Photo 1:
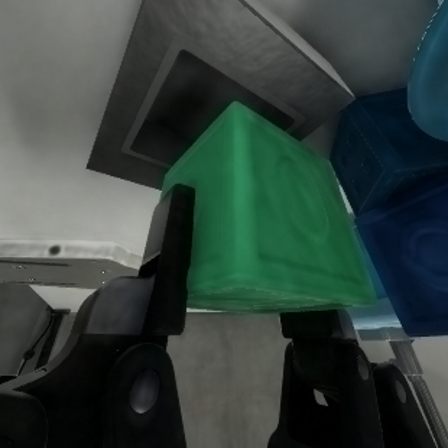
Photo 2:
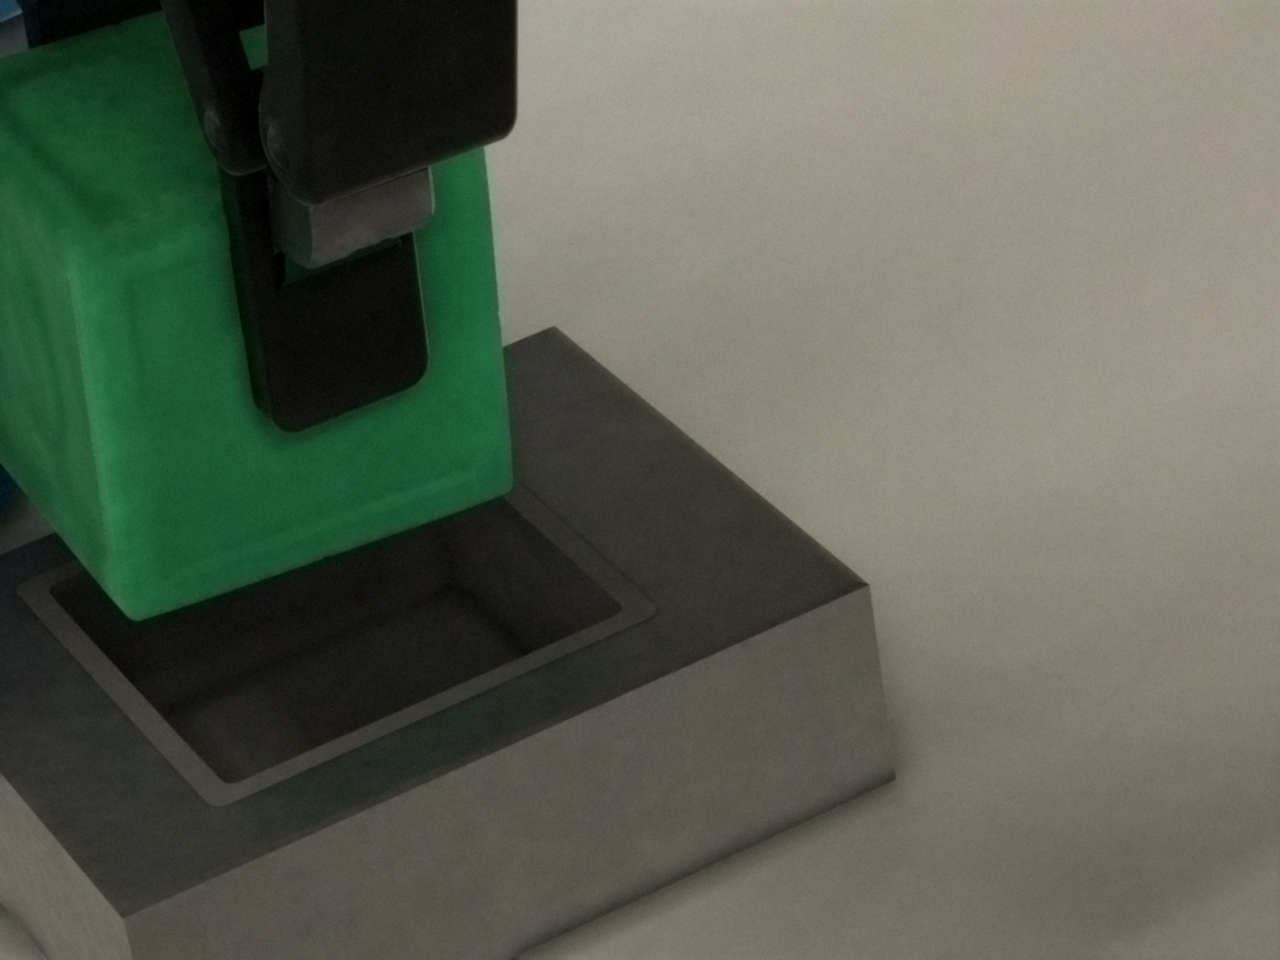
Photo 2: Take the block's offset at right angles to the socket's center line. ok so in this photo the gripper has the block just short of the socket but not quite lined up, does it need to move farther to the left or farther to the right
farther to the right
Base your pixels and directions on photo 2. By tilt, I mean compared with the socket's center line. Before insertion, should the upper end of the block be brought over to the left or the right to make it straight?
left
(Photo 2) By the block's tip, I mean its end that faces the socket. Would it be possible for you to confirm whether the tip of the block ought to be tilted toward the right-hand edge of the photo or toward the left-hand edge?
It ought to be tilted toward the right-hand edge.
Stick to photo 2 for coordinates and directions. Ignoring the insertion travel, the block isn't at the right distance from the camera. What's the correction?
Bring it closer to the camera.
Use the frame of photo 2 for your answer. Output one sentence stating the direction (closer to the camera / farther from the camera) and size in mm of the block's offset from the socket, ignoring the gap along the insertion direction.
The block is 15 mm farther from the camera.
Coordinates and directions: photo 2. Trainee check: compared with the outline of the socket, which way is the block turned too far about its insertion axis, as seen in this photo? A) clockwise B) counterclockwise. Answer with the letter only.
A
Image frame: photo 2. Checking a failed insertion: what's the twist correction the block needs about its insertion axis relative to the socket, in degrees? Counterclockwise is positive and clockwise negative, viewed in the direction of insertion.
2°
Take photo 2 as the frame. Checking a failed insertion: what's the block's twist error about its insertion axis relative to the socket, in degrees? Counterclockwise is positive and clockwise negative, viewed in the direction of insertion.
-2°
